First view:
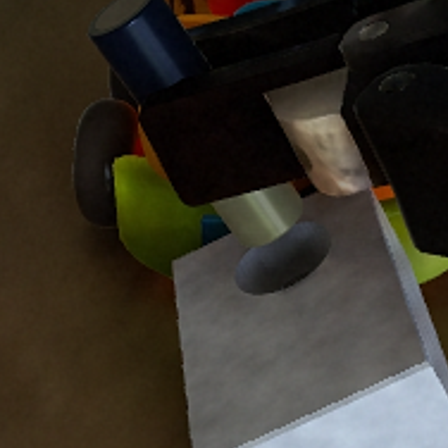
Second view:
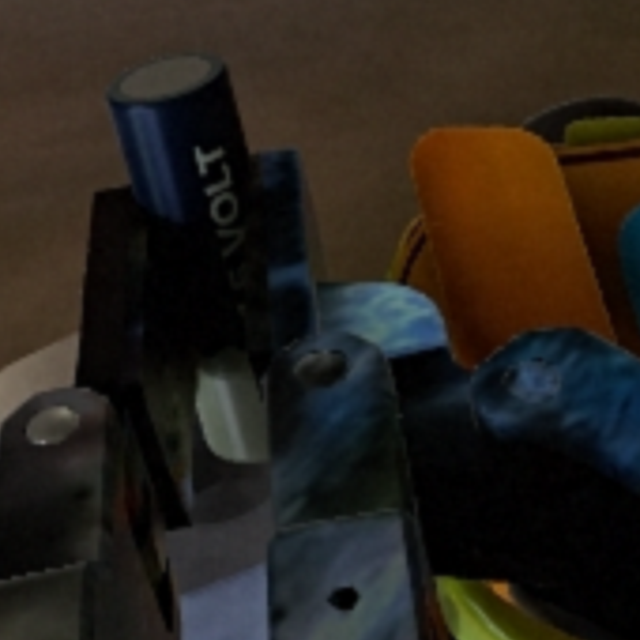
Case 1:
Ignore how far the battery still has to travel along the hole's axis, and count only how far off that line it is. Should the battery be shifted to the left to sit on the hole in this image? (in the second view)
Yes
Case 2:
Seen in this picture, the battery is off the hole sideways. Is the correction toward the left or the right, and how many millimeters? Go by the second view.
Toward the left, 7.1 mm
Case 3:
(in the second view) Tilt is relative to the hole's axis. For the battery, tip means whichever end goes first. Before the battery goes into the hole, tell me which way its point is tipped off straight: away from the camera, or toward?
Toward
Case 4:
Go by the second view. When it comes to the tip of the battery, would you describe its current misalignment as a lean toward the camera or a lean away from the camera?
Toward
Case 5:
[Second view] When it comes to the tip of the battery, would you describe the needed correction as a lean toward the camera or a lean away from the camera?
Away
